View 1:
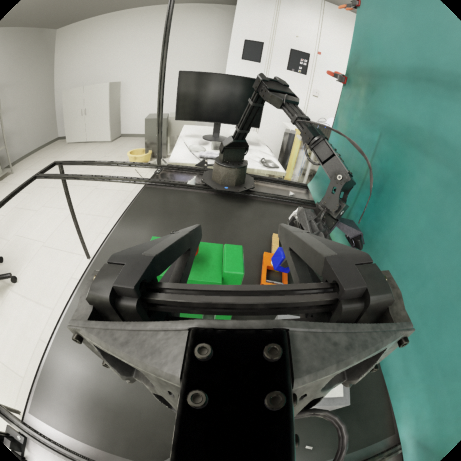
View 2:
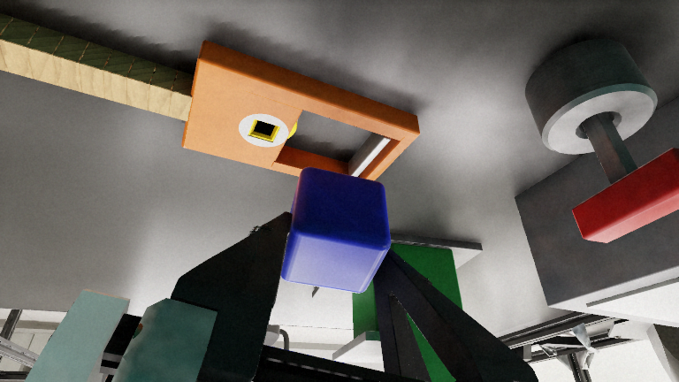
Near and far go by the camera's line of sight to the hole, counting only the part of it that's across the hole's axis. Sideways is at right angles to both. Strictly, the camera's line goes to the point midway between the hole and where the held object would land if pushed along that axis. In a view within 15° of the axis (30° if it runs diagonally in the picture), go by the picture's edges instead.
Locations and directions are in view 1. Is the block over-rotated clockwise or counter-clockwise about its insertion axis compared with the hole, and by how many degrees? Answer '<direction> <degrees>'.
counter-clockwise 10
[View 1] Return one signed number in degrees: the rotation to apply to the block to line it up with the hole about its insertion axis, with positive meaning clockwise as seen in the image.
10
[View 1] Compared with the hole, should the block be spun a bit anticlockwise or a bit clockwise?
clockwise
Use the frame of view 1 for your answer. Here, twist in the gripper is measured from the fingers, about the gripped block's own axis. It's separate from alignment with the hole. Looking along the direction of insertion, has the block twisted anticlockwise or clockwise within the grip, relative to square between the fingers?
anticlockwise
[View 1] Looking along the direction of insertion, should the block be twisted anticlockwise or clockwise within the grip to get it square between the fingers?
clockwise
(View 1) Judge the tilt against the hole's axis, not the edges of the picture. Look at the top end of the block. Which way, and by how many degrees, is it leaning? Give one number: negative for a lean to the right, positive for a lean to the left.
-10°
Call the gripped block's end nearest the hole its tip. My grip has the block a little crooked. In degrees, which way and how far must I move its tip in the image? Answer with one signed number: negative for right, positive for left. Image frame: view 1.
-10°
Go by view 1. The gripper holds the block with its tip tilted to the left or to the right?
The tip is tilted to the left.
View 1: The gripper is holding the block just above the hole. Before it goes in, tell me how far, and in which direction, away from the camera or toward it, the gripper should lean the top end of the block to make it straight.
11 degrees, toward the camera
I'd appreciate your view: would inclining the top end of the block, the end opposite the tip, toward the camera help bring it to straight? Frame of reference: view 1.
Yes
